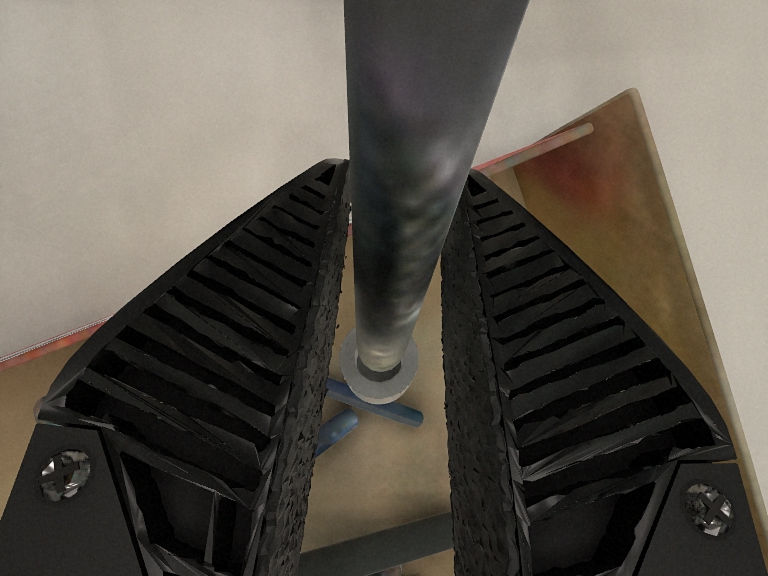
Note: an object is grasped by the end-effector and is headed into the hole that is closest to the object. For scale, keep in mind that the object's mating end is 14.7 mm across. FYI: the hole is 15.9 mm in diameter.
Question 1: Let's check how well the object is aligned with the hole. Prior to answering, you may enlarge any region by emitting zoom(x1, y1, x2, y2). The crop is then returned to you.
zoom(310, 270, 470, 430)
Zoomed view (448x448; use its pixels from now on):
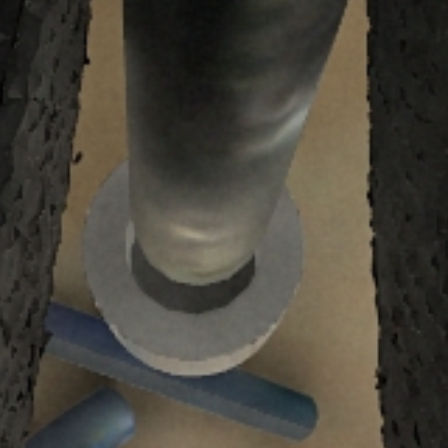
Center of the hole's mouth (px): (193, 244)
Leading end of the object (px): (197, 226)
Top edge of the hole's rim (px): (193, 176)
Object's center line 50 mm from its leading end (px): (226, 32)
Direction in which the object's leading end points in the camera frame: [-0.05, 0.40, 0.91]
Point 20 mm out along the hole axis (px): (193, 210)
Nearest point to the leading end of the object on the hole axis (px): (193, 229)
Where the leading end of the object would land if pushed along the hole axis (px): (197, 241)
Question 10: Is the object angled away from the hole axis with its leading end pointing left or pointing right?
Left
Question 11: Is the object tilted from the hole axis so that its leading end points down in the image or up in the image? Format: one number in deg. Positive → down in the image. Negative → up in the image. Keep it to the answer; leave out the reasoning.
5
